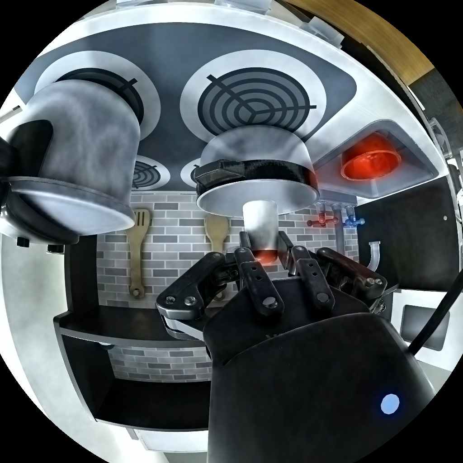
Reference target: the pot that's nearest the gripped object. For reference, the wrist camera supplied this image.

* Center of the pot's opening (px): (258, 204)
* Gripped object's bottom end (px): (260, 205)
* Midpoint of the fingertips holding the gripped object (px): (261, 240)
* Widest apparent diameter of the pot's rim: 117 px
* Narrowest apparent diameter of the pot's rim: 35 px
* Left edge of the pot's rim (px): (202, 208)
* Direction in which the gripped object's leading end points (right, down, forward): [-0.02, -0.98, 0.21]
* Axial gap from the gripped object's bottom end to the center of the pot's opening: 2.2 mm
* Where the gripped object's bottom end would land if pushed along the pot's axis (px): (260, 202)
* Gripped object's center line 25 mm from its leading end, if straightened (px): (261, 230)
